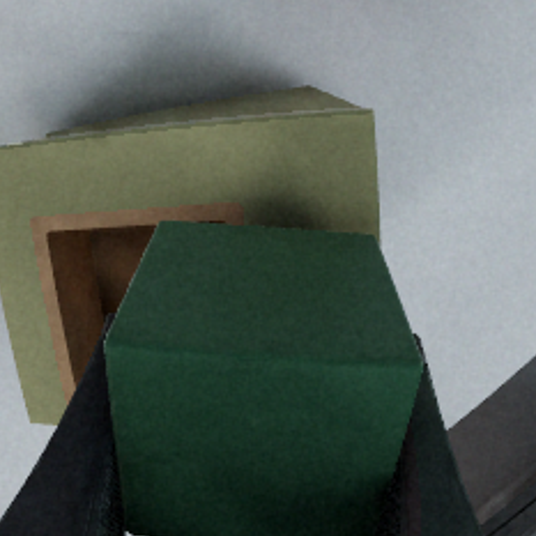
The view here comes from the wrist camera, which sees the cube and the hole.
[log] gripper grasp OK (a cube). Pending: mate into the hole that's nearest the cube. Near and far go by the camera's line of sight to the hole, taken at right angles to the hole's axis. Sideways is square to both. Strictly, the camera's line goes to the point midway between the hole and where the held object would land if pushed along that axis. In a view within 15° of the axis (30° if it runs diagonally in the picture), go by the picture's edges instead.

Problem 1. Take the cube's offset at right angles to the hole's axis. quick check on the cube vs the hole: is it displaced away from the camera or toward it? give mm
toward the camera, 20.3 mm

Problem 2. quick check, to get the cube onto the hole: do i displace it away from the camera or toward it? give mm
away from the camera, 20.3 mm

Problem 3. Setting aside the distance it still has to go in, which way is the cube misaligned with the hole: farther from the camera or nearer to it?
Nearer

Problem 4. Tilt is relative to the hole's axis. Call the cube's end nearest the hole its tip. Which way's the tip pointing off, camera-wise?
Toward the camera.

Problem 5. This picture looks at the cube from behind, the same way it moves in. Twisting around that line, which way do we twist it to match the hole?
Counterclockwise.

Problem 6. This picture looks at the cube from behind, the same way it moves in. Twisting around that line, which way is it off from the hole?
Clockwise.

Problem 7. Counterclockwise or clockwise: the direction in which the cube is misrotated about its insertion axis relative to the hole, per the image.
clockwise

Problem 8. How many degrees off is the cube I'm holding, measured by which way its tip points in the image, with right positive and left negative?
-8°

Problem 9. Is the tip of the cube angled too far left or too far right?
Too far left

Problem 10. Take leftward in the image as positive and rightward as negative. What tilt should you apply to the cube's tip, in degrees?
-8°

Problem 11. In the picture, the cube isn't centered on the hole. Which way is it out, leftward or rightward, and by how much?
Rightward, 26.8 mm

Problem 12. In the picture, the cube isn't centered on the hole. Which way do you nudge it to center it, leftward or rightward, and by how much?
Leftward, 26.8 mm
